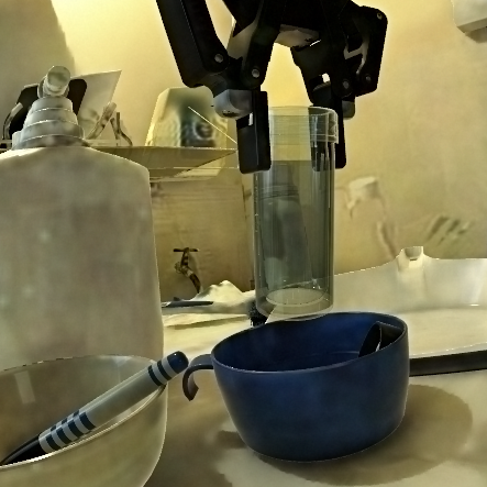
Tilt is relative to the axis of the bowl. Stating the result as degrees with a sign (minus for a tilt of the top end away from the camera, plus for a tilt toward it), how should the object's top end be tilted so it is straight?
-9.9°

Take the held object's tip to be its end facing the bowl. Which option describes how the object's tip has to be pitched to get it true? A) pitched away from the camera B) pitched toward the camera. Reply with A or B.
B

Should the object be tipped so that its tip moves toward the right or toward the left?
Its tip should move toward the right.

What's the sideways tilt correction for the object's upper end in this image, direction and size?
Left, 6.7°

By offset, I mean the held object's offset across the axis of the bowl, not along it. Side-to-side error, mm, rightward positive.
-4.6 mm

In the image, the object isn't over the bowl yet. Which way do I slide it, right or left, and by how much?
Right, 4.6 mm

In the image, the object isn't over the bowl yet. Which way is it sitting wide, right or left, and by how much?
Left, 4.6 mm
